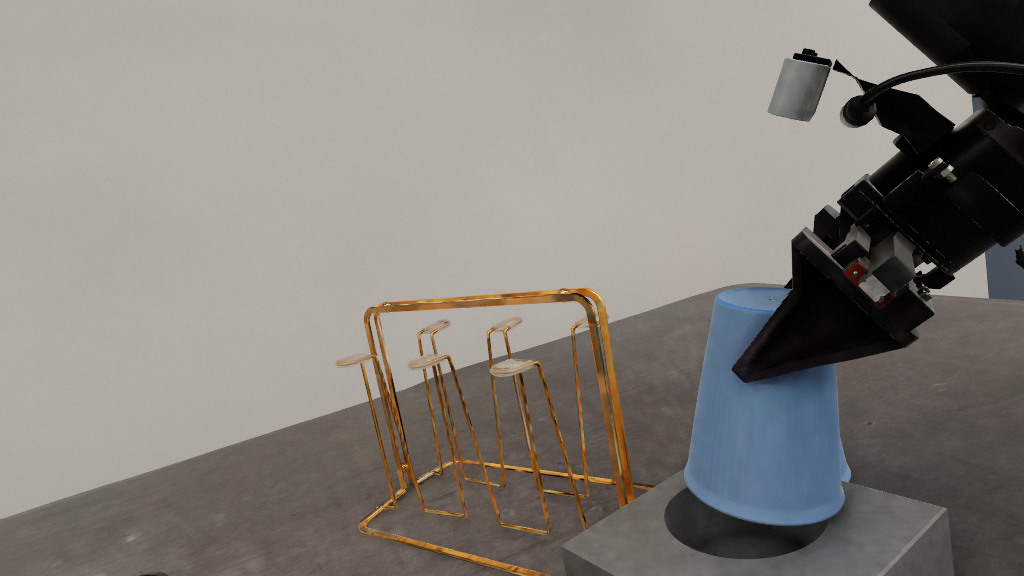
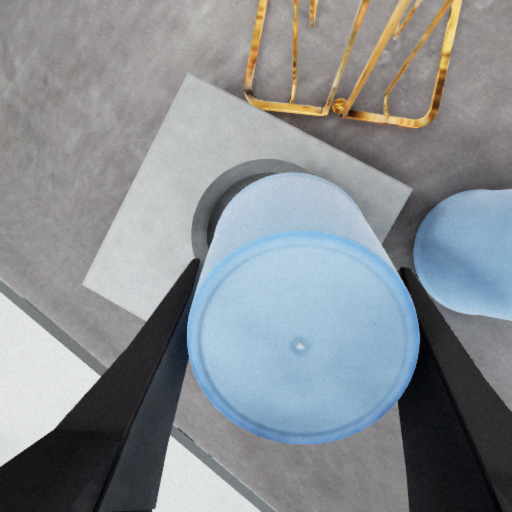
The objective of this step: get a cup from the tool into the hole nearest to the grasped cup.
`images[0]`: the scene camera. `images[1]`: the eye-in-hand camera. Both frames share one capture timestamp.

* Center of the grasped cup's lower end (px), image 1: [760, 483]
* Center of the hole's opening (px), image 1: [742, 512]
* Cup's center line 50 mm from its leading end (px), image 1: [765, 400]
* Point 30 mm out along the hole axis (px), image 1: [735, 461]
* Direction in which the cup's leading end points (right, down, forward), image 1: [0.03, 0.98, 0.22]
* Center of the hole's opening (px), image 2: [265, 235]
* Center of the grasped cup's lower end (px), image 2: [290, 252]
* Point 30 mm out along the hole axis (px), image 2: [261, 234]
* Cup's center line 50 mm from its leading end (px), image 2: [293, 279]
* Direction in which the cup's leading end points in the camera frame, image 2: [0.07, -0.22, 0.97]
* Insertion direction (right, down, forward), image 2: [0.09, -0.04, 1.00]
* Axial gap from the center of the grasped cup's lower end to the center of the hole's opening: 10.0 mm
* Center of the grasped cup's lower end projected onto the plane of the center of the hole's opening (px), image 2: [290, 252]
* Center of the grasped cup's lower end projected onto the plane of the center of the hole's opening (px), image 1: [763, 499]

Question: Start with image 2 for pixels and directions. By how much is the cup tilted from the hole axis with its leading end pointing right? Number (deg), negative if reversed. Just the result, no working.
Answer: -1

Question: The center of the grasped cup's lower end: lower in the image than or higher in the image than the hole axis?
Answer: Lower

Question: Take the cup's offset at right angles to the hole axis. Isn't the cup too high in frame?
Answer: No

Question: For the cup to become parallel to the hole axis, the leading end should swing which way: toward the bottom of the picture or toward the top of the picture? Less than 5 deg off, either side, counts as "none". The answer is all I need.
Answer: Down

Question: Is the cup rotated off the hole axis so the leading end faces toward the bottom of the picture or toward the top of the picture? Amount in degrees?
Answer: Up, 10 deg

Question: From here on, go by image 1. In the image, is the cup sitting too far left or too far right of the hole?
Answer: Right

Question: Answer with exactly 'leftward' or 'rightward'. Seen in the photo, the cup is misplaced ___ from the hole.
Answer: rightward

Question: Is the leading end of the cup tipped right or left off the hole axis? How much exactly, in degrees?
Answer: Left, 10 deg

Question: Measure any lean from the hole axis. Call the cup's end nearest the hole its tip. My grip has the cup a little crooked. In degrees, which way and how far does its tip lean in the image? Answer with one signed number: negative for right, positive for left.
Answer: 10°
